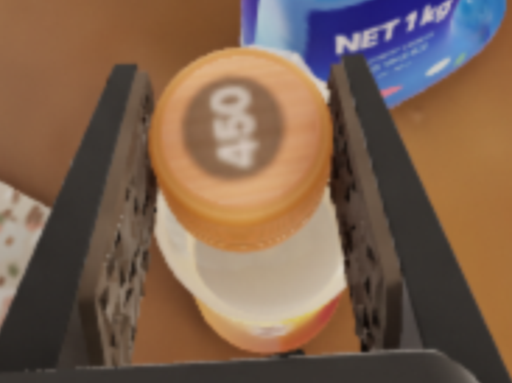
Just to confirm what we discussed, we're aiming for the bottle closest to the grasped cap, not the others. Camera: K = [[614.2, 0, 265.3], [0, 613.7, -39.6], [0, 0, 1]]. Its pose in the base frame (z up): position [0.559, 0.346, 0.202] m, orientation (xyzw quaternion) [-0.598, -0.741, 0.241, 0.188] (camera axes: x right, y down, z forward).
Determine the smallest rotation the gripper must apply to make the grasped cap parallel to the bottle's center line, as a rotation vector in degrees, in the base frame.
[0, 1, 0]

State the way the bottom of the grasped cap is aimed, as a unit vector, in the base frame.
[0.01, 0.00, -1.00]

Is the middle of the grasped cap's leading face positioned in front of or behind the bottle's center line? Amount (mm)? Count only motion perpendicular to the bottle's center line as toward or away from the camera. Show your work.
Bottom at (244, 162), bottle at (262, 100)
Gap along the axis ≈ 4.3 mm
Pushed straight on, it lands at (245, 169)
Its miss has a component of 67.9 px toward the viewer
Scale that way ≈ 4.81 px/mm
Offset = 67.9 / 4.81 = 14.1 mm
Final answer: 14.1 mm in front

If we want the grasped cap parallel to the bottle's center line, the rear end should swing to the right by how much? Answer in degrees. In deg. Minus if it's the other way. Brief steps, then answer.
Bottom at (244, 162)
10 mm back along its center line: (242, 144)
If it were straight, that would be at (242, 145)
The difference has a component of 0.0 px to the right
At about 5.66 px/mm, that's 0.0 / 5.66 = 0.0 mm
Its rear end leans asin(0.0 / 10) = 0° that way
Final answer: 0

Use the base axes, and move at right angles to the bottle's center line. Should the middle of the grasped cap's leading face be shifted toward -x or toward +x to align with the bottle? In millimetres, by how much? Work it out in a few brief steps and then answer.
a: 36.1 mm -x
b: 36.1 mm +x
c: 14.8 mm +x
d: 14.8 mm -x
Move to the right ≈ 4.3 mm, along [-0.29, 0.96, 0.00]
Move away from the viewer ≈ 14.1 mm, along [-0.96, -0.29, 0.00]
x: 4.3 × -0.29 + 14.1 × -0.96 = -14.8 mm
Final answer: d
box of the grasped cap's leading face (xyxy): [160, 85, 328, 253]
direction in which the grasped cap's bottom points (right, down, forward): [0.01, 0.59, 0.80]
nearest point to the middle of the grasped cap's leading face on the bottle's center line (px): (261, 91)
